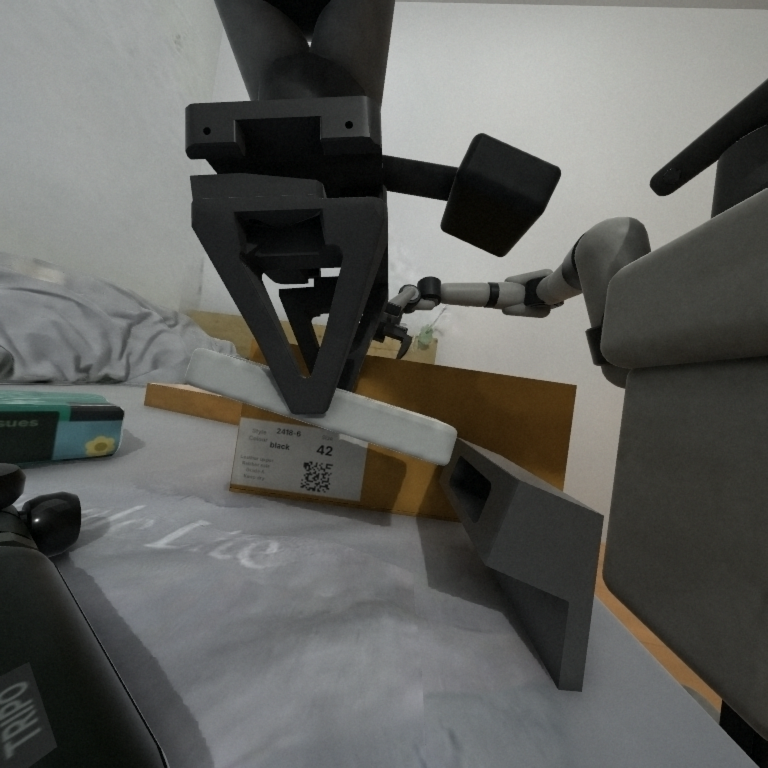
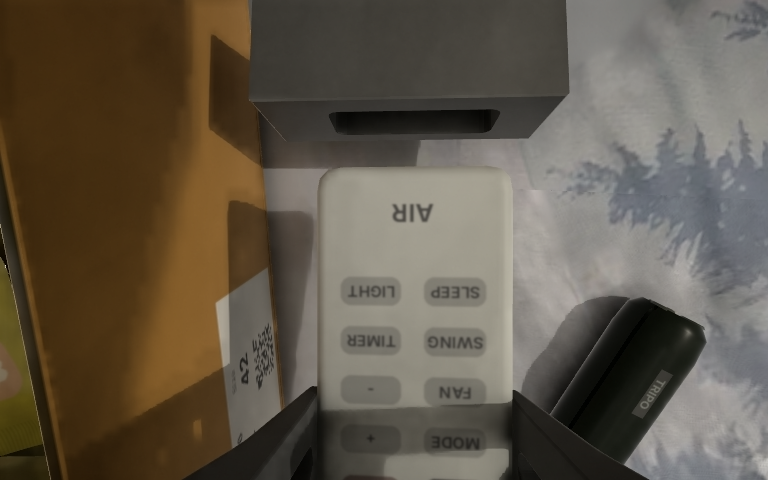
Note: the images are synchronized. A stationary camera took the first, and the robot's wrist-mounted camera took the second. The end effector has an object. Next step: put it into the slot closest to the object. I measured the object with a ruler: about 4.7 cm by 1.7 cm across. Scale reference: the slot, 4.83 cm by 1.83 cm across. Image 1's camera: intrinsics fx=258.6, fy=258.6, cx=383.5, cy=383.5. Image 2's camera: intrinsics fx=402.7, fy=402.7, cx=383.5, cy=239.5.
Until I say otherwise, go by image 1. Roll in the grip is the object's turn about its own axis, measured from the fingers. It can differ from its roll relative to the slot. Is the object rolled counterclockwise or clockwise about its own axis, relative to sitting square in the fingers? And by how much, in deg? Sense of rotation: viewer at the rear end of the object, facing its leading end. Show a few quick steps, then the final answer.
Across its leading end, its midline runs from (439, 456) to (448, 424)
Square in the fingers, that would run from (439, 455) to (448, 424)
So it's rolled about 2° counterclockwise
=> counterclockwise, 2 degrees
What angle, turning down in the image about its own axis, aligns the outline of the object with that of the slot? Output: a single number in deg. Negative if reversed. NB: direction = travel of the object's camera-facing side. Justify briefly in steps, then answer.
Across its leading end, its midline runs from (439, 456) to (448, 424)
Matched to the slot, that would run from (439, 455) to (448, 424)
So it's rolled about 1° up in the image
=> 1
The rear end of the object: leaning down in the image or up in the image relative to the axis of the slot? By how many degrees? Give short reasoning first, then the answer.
Leading end at (443, 440)
50 mm back along its center line: (348, 410)
If it were straight, that would be at (352, 401)
The difference has a component of 9.3 px down in the image
At about 1.99 px/mm, that's 9.3 / 1.99 = 4.7 mm
Its rear end leans asin(4.7 / 50) = 5° that way, so its leading end points up in the image
=> down, 5 degrees
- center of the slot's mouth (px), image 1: (466, 483)
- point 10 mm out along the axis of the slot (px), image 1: (447, 475)
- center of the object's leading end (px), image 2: (413, 170)
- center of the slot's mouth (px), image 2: (413, 123)
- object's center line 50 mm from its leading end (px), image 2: (413, 366)
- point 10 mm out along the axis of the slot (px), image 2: (413, 156)
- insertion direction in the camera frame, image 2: [0.00, -1.00, 0.09]
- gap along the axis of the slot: 18.4 mm
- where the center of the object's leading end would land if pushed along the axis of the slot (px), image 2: (413, 100)
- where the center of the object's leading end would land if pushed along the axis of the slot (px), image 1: (478, 454)
